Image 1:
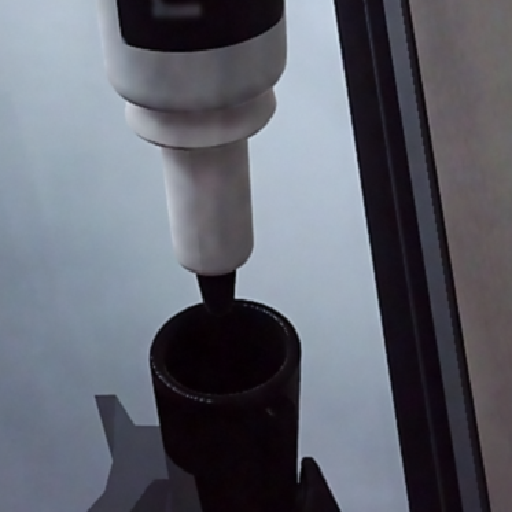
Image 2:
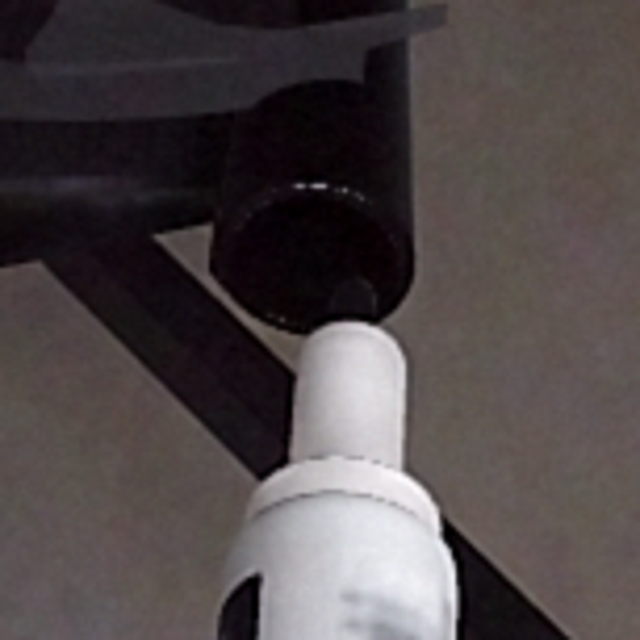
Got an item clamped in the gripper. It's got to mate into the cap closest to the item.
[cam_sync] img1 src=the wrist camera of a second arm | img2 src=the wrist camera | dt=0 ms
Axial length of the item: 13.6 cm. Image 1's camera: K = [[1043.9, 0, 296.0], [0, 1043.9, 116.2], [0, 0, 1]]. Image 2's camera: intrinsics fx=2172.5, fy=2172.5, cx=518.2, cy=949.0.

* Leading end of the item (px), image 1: (220, 313)
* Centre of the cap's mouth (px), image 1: (225, 346)
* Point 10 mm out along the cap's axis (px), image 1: (220, 262)
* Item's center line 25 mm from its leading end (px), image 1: (199, 85)
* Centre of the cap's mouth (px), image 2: (314, 264)
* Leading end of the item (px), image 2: (354, 283)
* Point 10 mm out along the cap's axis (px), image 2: (308, 368)
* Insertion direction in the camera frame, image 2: [0.00, -0.87, 0.50]
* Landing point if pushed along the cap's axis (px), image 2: (355, 267)
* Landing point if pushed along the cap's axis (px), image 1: (220, 326)
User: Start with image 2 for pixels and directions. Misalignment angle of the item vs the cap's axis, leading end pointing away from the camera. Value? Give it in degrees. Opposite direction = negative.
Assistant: 1.4
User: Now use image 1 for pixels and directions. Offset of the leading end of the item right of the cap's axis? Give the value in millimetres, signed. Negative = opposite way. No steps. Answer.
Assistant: -0.3
